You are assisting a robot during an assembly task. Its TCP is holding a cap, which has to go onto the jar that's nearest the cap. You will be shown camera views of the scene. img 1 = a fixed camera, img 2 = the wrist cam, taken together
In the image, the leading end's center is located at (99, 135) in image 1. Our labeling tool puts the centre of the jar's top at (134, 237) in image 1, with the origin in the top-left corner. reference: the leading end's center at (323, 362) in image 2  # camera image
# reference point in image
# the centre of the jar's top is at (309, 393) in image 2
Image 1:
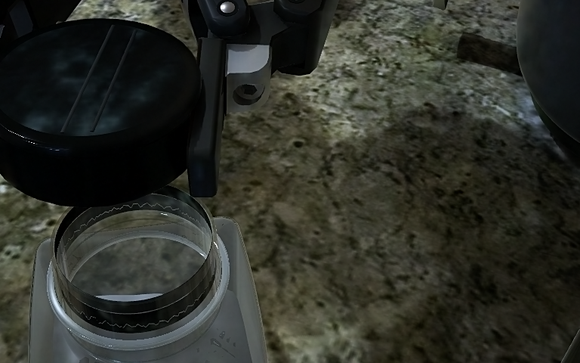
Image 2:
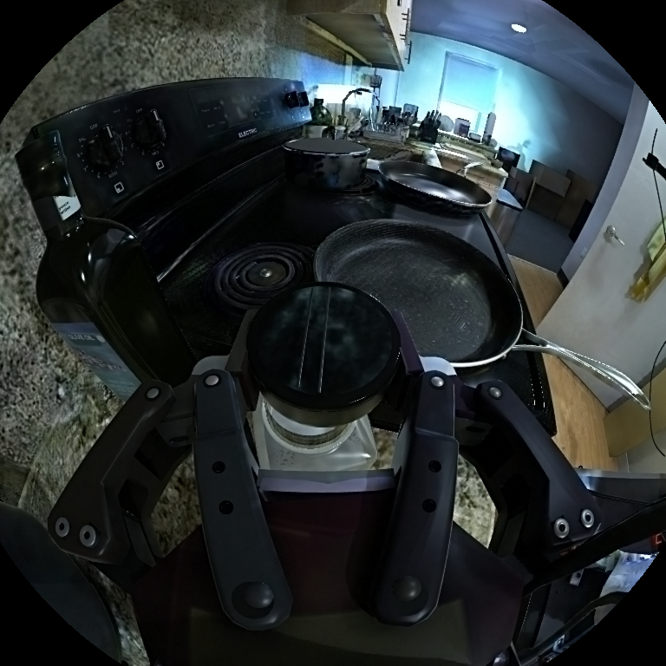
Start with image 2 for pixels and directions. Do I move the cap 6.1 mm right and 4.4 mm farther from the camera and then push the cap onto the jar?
No. That move goes the wrong way. Swing the cap's tail end 2 degrees farther from the camera, pivoting on its leading end. Move the cap 6.1 mm left and 4.4 mm farther from the camera. Then slide it straight on.
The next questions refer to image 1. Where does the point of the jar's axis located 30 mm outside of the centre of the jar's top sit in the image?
(123, 164)
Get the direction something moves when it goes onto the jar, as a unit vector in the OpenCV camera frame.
[-0.04, 0.70, 0.72]
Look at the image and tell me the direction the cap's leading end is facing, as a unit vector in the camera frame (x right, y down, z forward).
[-0.05, 0.72, 0.69]
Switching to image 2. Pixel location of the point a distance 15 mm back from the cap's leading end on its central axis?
(324, 340)
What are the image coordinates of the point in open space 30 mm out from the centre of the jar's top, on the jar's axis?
(308, 362)
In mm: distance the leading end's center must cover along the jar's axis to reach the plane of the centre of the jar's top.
36.4 mm
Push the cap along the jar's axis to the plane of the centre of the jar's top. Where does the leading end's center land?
(321, 401)
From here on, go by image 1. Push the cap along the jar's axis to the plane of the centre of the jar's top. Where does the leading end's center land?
(115, 225)
